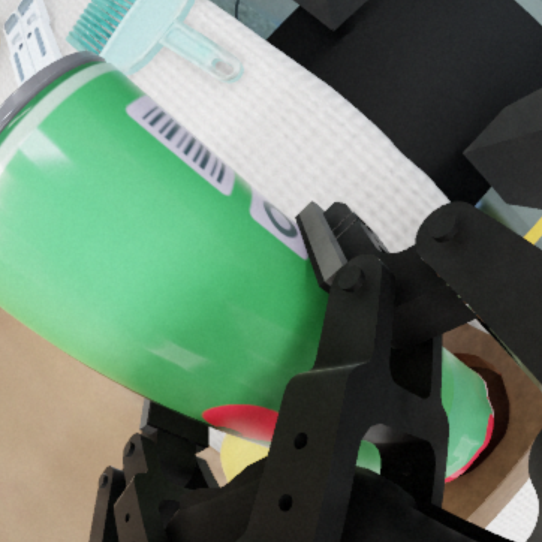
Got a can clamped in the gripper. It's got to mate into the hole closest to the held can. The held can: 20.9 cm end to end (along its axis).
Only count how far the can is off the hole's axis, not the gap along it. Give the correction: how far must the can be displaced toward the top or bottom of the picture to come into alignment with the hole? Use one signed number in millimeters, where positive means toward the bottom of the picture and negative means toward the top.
-3 mm

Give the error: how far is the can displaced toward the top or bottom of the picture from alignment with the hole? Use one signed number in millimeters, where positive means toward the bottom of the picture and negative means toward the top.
+3 mm

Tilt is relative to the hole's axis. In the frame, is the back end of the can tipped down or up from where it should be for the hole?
down

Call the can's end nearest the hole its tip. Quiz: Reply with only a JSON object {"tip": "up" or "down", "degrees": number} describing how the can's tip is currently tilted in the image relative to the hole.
{"tip": "up", "degrees": 2}

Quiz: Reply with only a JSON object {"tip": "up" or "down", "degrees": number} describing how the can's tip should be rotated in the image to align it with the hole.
{"tip": "down", "degrees": 2}

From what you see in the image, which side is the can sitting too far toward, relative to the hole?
The left

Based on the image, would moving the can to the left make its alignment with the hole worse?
Yes
